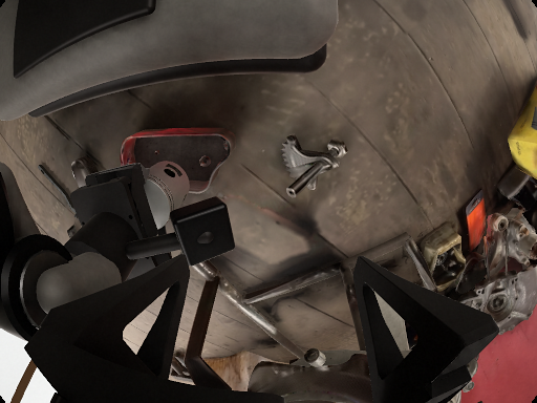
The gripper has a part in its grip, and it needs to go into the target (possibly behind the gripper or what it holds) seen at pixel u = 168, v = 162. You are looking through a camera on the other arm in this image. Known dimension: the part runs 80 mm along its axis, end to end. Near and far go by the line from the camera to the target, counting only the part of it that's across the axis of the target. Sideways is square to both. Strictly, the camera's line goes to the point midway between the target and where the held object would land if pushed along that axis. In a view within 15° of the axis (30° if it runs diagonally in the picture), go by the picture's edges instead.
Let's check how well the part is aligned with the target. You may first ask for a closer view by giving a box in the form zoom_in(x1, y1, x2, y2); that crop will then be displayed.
zoom_in(90, 60, 290, 260)
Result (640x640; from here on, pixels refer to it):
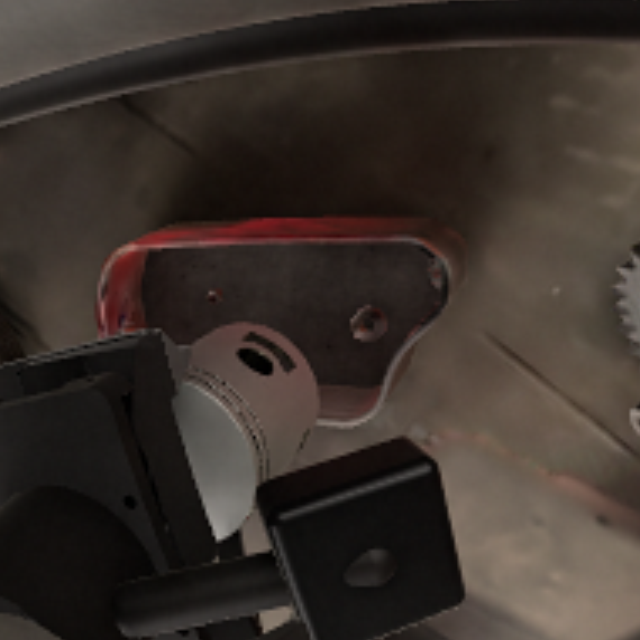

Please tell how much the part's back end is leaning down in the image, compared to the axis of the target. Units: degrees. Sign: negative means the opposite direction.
-2

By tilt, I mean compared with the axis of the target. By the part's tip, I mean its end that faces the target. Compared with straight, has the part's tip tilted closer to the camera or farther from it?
Farther from the camera.

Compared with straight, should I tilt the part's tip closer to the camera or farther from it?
Closer to the camera.

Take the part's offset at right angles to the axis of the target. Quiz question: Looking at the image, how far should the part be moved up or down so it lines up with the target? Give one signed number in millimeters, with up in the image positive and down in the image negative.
+21.9 mm
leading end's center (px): x=249, y=395
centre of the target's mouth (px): x=252, y=329
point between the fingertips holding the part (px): x=198, y=434
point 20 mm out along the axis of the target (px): x=235, y=343
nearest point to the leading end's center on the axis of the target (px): x=230, y=346
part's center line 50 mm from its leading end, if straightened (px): x=199, y=446
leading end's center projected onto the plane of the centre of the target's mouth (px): x=270, y=375
